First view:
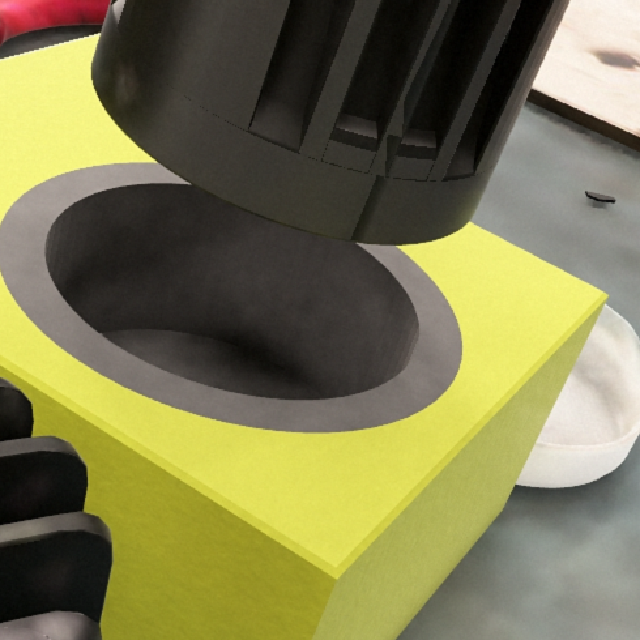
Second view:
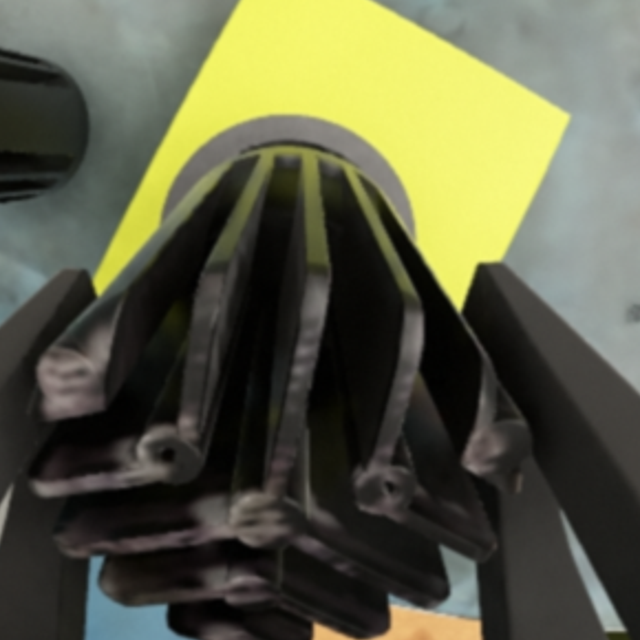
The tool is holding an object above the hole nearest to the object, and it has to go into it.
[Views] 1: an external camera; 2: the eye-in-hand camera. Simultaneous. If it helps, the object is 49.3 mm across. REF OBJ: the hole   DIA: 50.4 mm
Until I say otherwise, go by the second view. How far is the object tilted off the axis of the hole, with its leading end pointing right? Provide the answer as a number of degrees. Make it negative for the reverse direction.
1
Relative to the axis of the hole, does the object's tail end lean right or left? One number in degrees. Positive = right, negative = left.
-1
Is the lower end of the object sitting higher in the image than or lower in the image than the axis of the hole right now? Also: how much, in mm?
1 mm lower
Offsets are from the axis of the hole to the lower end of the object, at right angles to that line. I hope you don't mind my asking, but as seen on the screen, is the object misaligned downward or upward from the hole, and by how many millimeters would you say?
Downward, 1 mm
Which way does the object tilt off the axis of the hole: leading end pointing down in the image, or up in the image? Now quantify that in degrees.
4 degrees up
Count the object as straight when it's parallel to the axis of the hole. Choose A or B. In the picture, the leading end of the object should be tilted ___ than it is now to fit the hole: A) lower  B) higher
A
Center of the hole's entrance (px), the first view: x=237, y=280
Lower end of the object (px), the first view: x=289, y=128
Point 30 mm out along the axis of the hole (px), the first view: x=299, y=67
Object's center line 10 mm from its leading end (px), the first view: x=318, y=53
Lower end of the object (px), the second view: x=286, y=268
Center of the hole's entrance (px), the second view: x=287, y=244
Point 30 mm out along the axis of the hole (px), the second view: x=286, y=272
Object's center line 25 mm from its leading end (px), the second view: x=283, y=312
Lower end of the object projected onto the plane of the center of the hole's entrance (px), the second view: x=287, y=248
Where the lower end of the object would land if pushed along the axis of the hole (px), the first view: x=244, y=282
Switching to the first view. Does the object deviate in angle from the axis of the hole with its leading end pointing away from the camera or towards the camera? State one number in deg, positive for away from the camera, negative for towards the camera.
1
